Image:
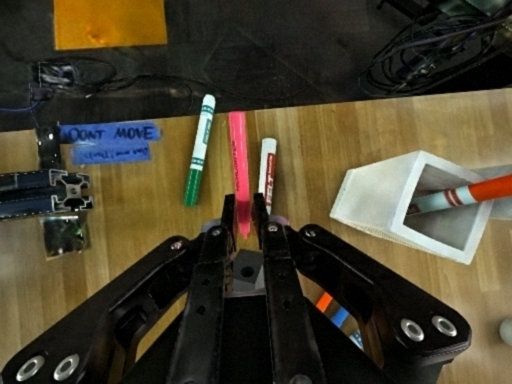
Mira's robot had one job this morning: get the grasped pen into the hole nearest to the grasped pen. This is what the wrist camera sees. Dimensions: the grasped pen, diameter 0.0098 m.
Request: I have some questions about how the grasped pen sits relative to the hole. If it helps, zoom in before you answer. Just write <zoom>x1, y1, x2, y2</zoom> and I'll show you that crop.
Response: <zoom>180, 160, 300, 280</zoom>
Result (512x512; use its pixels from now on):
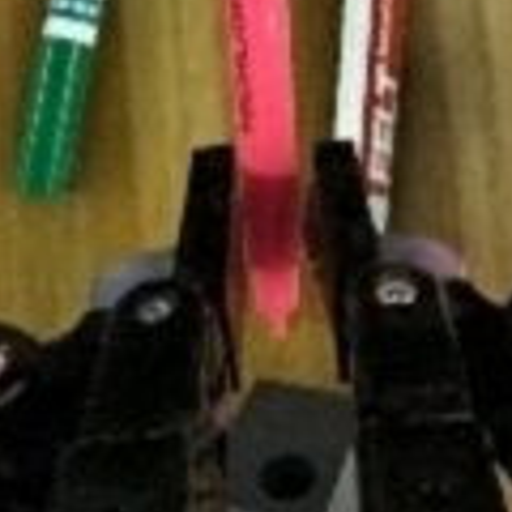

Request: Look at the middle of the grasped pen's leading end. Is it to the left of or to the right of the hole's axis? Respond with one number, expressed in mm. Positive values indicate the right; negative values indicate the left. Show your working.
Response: Leading end at (280, 336), hole at (287, 476)
Gap along the axis ≈ 36.3 mm
Pushed straight in, it lands at (289, 476)
Its miss has a component of 1.4 px to the right
Scale that way ≈ 4.63 px/mm
Offset = 1.4 / 4.63 = 0.3 mm
So: +0.3

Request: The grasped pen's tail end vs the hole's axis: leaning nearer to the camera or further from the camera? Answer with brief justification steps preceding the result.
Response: If it were straight, the grasped pen would be seen about 54° from end-on
It's seen about 45° from end-on
Its tail end leans 54 - 45 = 9° nearer to the camera, so its leading end points further from the camera
So: nearer

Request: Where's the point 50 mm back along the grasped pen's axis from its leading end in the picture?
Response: (263, 114)

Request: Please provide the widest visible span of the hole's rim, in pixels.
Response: 58 px

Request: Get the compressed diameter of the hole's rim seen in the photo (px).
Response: 45 px

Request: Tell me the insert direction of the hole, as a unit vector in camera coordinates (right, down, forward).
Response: [0.03, 0.93, 0.35]

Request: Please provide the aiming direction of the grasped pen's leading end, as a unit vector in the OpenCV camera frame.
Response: [0.02, 0.87, 0.49]

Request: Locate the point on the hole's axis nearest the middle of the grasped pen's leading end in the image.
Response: (278, 336)
